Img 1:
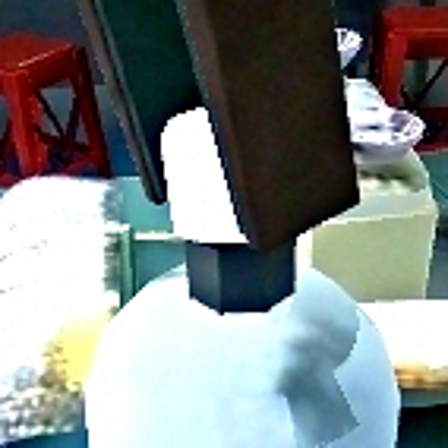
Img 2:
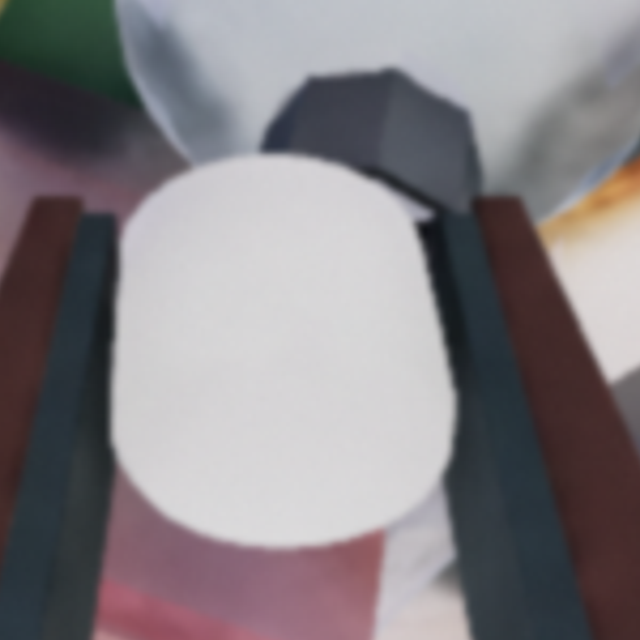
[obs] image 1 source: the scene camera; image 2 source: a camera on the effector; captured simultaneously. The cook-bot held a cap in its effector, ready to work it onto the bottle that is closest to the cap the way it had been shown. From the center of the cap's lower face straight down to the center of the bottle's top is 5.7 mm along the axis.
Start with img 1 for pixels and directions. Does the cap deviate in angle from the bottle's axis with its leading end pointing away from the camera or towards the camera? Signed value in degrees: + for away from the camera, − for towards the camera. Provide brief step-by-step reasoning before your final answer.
If it were straight, the cap would be seen about 61° from end-on
It's seen about 71° from end-on
Its rear end leans 71 - 61 = 10° away from the camera, so its leading end points towards the camera
Answer: -10

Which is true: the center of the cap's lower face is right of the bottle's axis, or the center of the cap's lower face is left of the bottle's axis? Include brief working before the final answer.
Leading end at [247, 214], bottle at [239, 221]
Gap along the axis ≈ 5.7 mm
Pushed straight on, it lands at [248, 240]
Its miss has a component of 8.1 px right
Scale that way ≈ 5.13 px/mm
Offset = 8.1 / 5.13 = 1.6 mm
Answer: right

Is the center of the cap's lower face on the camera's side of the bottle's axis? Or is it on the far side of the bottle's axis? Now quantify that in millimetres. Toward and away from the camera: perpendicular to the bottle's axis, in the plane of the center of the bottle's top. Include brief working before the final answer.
Img 1: leading end at [247, 214], bottle at [239, 221]
Img 2: leading end at [269, 269], bottle at [353, 256]
Let g be the gap along the axis, d the offset away from img 1's camera, and s the offset to the right in img 1
s ≈ 1.6 mm
In img 1 it looks 1.3 mm out along the axis: 0.87 g + 0.49 d = 1.3
In img 2 it looks -7.3 mm across the axis (right is positive): 0.88 d - 0.47 s = -7.3
Solving: g = 5.7 mm, d = -7.4 mm
Answer: 7.4 mm to the camera's side

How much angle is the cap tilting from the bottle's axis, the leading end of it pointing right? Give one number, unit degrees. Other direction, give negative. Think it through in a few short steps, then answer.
Leading end at [247, 214]
10 mm back along its center line: [240, 163]
If it were straight, that would be at [246, 165]
The difference has a component of 6.5 px left
At about 5.54 px/mm, that's 6.5 / 5.54 = 1.2 mm
Its rear end leans asin(1.2 / 10) = 7° that way, so its leading end points right
Answer: 7
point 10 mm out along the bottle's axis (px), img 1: [238, 176]
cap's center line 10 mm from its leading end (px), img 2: [272, 358]
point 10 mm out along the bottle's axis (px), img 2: [338, 338]
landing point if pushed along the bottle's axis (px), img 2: [281, 225]
